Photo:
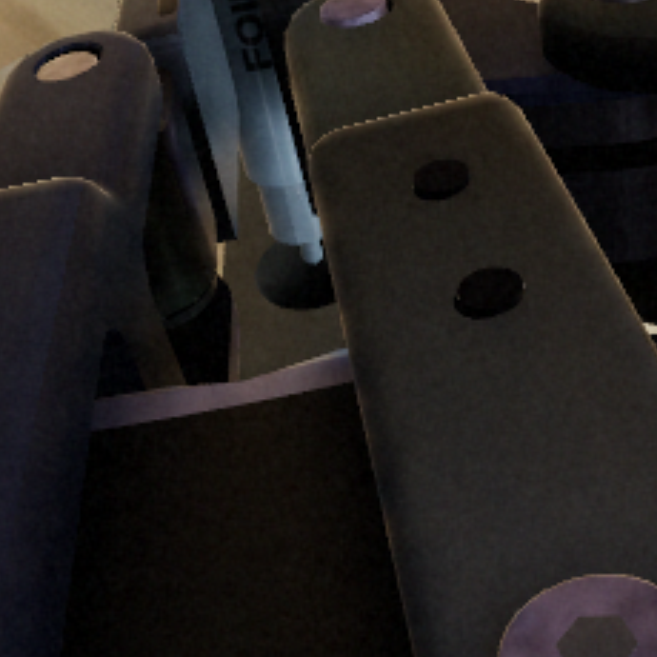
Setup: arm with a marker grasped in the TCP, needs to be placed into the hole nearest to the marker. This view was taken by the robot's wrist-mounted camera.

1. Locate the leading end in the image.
(314, 261)
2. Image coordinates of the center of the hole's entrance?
(311, 267)
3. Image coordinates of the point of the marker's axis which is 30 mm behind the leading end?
(260, 44)
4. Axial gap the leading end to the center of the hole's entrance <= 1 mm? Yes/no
no
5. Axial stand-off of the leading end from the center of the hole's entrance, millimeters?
4 mm
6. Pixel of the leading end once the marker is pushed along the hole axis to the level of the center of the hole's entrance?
(320, 285)
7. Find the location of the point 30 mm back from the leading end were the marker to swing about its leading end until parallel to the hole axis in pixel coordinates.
(260, 65)
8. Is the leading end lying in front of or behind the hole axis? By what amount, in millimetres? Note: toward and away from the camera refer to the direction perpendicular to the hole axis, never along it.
in front, 4 mm
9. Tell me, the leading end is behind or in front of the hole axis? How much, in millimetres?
in front, 4 mm
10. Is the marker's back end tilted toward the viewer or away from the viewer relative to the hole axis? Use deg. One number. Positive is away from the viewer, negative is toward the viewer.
8
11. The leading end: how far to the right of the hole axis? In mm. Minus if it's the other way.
1
